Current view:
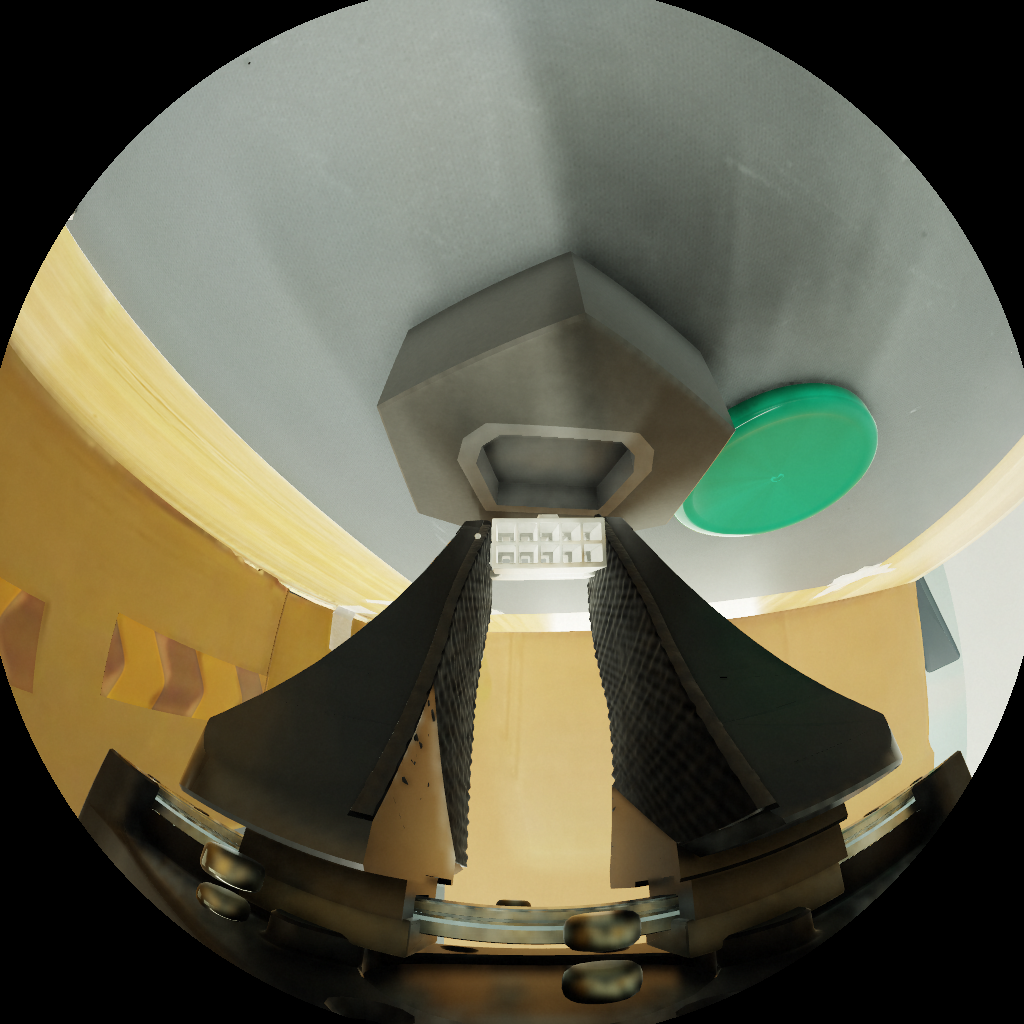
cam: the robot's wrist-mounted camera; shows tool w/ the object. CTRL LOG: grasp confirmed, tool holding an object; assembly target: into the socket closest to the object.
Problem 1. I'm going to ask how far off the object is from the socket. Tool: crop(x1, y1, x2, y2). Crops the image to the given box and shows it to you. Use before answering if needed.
crop(390, 350, 730, 690)
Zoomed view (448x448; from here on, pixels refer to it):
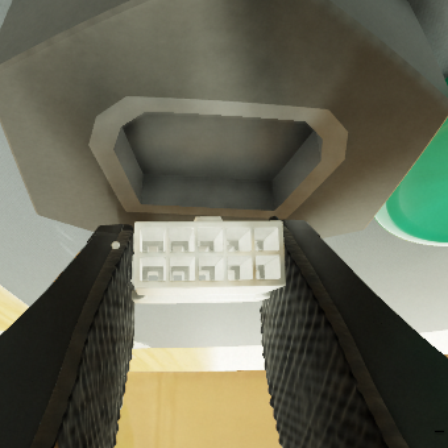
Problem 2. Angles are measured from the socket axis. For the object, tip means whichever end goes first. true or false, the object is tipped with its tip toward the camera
true
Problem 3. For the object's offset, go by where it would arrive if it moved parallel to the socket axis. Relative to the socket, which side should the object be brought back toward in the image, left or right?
Right
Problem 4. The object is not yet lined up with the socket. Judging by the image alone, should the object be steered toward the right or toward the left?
Toward the right
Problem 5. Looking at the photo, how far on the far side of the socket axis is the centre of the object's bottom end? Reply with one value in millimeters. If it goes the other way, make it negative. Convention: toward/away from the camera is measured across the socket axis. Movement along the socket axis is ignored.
5.9
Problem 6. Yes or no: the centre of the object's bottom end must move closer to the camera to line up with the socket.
Yes
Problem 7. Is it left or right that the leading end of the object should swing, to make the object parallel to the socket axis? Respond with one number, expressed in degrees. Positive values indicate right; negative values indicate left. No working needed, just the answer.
1.3
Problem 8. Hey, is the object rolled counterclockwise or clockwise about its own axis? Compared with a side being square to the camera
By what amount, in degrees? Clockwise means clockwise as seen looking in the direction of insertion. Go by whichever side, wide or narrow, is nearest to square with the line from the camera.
Clockwise, 5.8°
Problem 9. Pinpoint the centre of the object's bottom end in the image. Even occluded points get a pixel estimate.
(201, 230)
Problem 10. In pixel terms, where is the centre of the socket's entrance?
(217, 167)
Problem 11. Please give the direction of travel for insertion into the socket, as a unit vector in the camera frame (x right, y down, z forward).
[0.04, -0.87, 0.49]
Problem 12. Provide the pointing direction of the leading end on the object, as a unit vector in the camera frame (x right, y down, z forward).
[-0.01, -0.97, 0.24]
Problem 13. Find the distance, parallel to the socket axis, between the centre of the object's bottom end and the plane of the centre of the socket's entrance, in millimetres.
8.8 mm
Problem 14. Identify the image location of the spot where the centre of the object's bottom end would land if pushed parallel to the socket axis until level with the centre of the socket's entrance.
(201, 186)
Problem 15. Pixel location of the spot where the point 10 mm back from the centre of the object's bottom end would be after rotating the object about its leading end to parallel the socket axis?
(201, 284)
